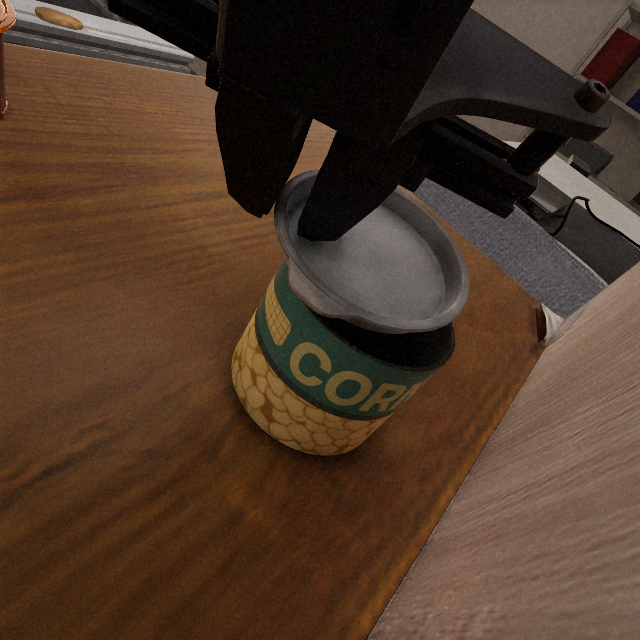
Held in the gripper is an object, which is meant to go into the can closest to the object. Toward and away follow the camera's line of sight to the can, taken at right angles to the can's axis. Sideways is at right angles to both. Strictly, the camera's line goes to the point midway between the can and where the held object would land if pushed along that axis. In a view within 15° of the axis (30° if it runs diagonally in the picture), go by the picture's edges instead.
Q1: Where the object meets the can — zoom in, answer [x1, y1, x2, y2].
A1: [90, 130, 470, 510]
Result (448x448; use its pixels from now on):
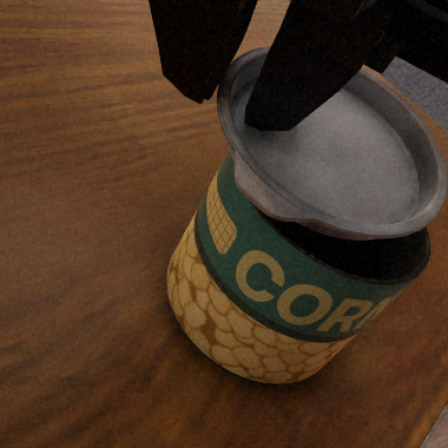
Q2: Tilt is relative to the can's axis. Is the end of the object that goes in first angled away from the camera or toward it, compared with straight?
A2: away
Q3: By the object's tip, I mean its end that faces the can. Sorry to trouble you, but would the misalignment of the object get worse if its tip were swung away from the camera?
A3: Yes
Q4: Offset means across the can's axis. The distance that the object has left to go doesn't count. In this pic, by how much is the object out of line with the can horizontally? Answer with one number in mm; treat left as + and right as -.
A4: +9.1 mm
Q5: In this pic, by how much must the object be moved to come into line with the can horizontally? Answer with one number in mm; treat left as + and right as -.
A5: -9.1 mm
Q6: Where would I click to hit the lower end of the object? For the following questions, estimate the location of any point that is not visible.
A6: (325, 150)
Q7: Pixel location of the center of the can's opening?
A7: (336, 191)
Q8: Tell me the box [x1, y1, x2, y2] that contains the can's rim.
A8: [237, 121, 426, 279]
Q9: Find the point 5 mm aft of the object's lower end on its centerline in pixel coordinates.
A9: (334, 138)
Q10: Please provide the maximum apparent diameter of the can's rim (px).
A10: 221
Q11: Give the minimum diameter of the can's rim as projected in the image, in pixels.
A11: 113
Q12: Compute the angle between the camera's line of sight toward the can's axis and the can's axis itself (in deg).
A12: 60
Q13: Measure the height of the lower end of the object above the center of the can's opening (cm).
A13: 0.86
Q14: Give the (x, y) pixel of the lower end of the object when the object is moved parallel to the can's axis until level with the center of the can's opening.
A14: (310, 172)
